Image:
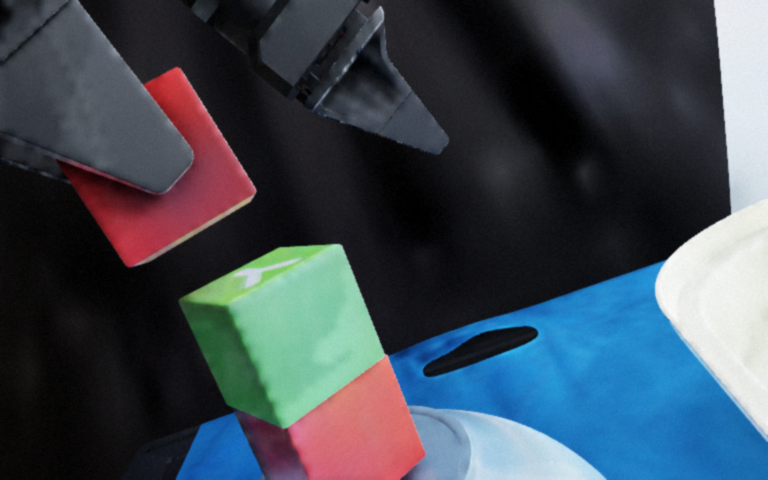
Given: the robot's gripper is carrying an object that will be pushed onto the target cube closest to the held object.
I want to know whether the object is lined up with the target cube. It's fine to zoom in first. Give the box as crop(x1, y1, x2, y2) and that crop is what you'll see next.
crop(0, 10, 470, 480)
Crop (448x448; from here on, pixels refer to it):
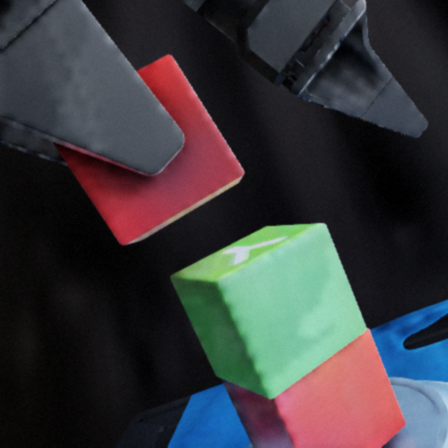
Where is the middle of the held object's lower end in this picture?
(188, 210)
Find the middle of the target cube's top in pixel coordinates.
(245, 249)
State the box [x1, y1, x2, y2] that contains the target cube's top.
[167, 221, 326, 281]
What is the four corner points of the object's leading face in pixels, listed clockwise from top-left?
(121, 247), (246, 173), (240, 181), (139, 241)
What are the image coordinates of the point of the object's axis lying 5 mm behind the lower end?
(176, 192)
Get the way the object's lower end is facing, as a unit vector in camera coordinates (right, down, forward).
[0.51, 0.85, 0.13]
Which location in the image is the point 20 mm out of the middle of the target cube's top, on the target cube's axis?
(212, 171)
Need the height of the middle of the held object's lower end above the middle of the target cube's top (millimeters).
13.4
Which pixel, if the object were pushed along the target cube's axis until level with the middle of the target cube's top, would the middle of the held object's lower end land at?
(211, 261)
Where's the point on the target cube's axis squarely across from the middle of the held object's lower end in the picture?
(223, 197)
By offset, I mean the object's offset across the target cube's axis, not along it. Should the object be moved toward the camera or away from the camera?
toward the camera
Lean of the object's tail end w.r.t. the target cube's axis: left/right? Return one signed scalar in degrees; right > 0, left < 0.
-9
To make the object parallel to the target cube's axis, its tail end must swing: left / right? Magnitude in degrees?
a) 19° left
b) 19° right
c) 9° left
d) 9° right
d
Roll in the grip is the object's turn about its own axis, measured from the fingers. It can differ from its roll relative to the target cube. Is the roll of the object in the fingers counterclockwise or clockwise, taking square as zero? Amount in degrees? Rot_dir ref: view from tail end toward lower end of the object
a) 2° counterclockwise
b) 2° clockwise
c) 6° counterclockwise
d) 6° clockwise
d
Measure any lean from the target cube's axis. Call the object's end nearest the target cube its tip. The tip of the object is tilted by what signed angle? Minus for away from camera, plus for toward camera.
+8°
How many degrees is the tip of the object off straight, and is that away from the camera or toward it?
8°, toward the camera
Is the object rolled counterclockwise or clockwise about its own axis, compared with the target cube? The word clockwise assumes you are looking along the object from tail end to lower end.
clockwise
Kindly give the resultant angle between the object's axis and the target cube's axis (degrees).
12
